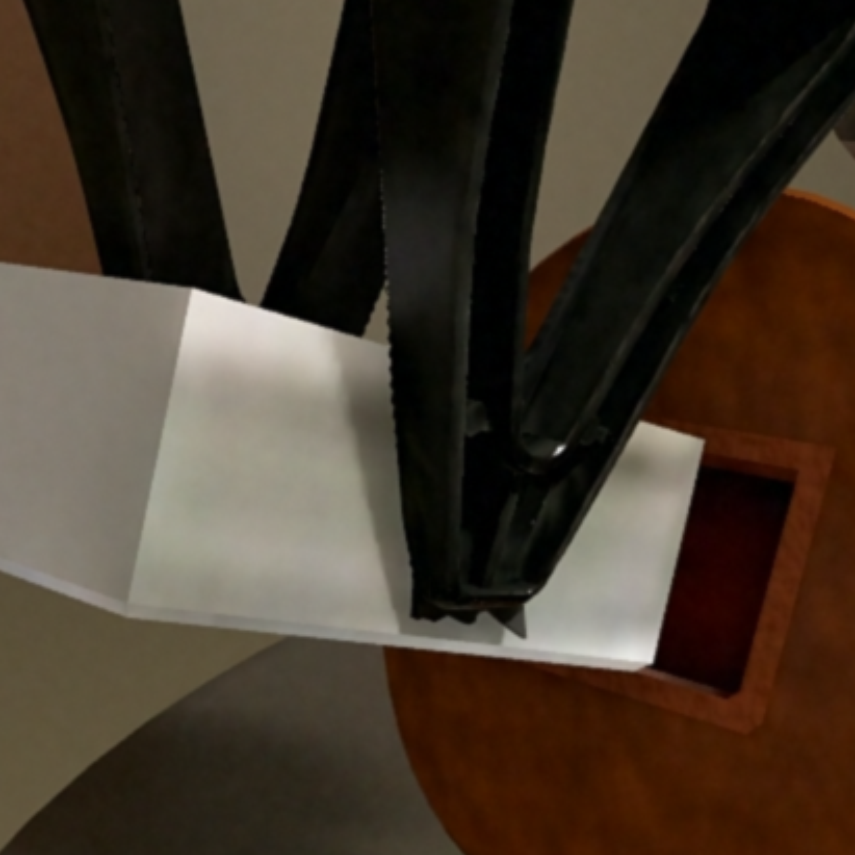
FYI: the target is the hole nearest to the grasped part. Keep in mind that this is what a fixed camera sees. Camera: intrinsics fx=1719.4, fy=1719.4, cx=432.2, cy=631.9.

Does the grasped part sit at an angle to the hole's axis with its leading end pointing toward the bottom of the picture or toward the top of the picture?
up
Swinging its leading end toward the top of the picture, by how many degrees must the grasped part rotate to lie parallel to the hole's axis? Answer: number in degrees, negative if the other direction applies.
-2.8
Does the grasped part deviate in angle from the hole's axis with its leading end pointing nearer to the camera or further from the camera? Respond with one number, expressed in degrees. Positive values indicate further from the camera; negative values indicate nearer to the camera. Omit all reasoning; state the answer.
1.0
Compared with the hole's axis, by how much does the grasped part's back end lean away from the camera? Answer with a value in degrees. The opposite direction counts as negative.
-1.0
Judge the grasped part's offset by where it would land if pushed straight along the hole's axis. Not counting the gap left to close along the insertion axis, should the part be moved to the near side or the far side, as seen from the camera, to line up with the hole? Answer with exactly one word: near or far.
near
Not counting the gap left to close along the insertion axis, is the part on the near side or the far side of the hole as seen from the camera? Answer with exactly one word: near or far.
far
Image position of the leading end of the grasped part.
(563, 531)
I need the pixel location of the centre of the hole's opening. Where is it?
(649, 557)
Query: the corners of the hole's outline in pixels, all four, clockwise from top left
(571, 428), (799, 469), (736, 702), (517, 635)
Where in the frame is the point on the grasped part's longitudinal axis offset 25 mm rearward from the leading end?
(398, 497)
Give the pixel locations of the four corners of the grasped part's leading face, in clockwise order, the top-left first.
(485, 401), (705, 440), (650, 674), (439, 611)
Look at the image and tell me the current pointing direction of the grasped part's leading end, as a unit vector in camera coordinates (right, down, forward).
[0.69, 0.08, 0.72]
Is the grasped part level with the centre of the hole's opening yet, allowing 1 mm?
no
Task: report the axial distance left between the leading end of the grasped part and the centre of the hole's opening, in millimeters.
10.7 mm
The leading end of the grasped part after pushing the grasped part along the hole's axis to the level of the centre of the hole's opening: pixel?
(624, 548)
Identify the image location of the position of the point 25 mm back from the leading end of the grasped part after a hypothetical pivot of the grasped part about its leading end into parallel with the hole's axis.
(398, 484)
